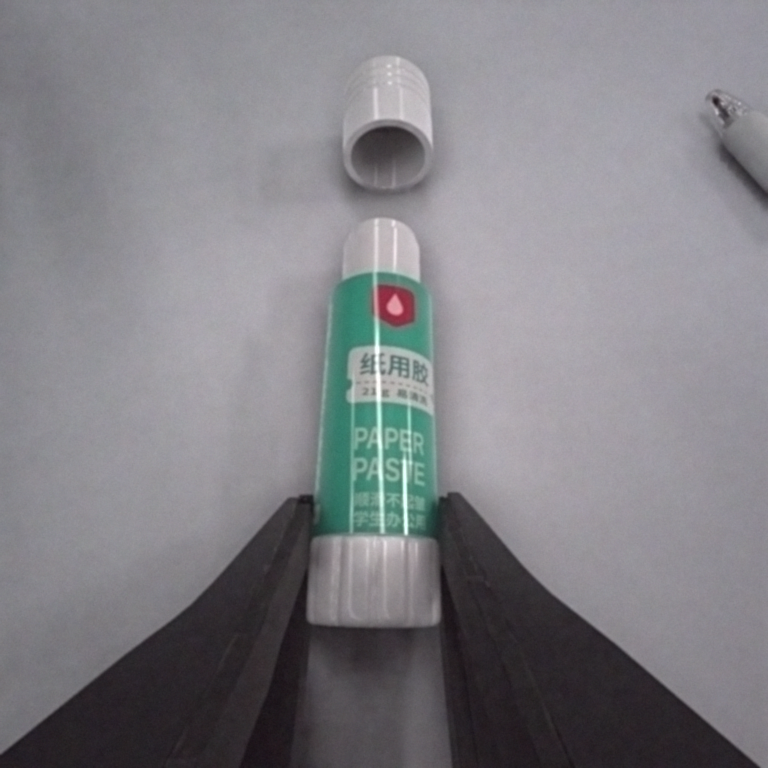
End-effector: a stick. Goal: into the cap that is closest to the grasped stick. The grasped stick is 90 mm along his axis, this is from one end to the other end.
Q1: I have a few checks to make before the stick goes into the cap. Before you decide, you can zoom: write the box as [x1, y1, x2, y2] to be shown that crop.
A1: [110, 80, 560, 530]
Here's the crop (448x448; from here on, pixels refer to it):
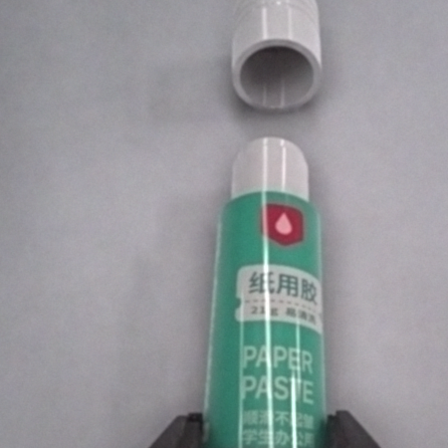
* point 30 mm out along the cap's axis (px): [278, 164]
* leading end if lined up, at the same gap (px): [277, 154]
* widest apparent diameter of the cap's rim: 74 px
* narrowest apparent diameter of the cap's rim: 61 px
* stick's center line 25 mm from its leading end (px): [268, 242]
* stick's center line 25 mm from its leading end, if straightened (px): [271, 243]
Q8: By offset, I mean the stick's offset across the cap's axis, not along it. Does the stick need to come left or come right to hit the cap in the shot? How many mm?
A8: Right, 2 mm
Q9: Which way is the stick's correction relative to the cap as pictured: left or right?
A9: Right
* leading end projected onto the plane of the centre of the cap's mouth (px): [270, 85]
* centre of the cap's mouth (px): [276, 78]
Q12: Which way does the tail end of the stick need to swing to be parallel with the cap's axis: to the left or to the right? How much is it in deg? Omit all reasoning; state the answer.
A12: right, 1°
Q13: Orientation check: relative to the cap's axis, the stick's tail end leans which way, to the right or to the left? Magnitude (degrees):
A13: left, 1°
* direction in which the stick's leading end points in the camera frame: [0.02, -0.91, 0.41]
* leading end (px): [270, 161]
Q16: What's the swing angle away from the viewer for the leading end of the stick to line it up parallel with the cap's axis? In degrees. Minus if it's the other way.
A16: -1
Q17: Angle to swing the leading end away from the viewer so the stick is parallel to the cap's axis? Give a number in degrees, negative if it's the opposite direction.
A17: -1
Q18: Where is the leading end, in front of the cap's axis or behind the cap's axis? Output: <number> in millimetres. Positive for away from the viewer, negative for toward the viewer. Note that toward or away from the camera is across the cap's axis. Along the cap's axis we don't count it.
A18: +2
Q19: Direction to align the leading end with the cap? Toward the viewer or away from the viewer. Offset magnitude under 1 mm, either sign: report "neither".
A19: toward
